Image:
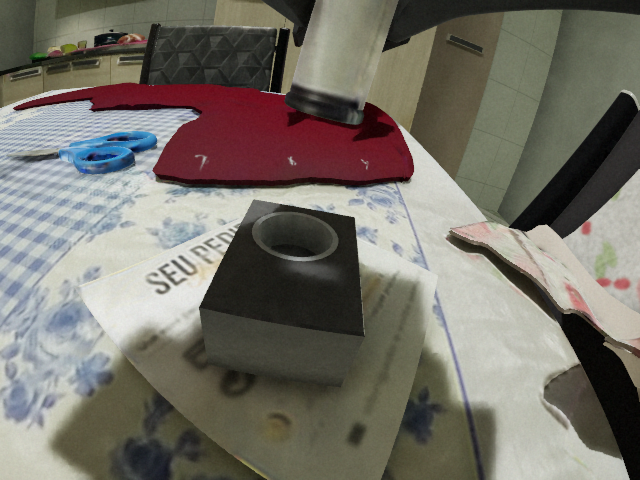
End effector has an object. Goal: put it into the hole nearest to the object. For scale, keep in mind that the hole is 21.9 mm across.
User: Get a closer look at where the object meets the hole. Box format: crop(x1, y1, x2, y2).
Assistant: crop(160, 0, 510, 350)
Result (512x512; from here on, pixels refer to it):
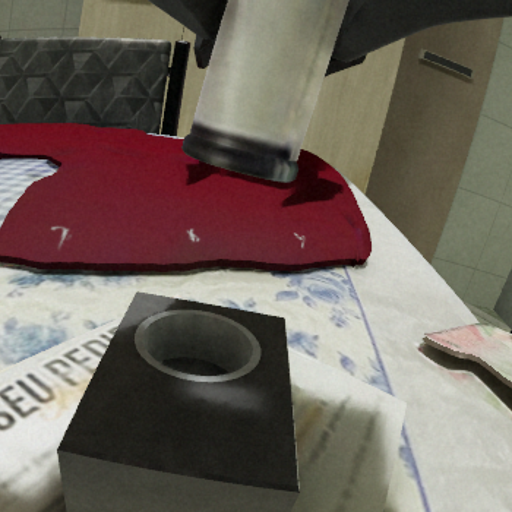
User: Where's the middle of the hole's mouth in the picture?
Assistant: (198, 341)
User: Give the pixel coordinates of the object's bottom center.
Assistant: (238, 164)
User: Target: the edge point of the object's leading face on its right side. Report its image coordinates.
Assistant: (294, 181)
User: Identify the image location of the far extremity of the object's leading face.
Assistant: (238, 158)
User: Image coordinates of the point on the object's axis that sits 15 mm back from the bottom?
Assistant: (261, 84)
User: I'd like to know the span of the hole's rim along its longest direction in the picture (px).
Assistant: 111
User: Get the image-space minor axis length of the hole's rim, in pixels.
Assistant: 61
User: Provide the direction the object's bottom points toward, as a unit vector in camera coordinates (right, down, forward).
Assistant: [-0.27, 0.82, 0.50]
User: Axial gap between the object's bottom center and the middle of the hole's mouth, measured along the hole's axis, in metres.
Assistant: 0.034 m
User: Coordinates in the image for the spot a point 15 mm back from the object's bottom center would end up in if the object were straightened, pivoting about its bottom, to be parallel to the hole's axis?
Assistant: (254, 82)
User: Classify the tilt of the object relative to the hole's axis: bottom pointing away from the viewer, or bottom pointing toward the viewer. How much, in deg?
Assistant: 3° toward
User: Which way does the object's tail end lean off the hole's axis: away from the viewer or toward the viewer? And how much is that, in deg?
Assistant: 3° away
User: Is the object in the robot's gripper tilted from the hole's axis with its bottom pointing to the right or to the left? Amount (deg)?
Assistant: 5° left
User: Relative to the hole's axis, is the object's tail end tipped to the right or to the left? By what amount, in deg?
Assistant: 5° right
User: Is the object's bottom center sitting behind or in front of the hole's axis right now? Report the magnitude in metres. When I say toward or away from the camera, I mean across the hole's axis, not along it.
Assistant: 0.005 m behind
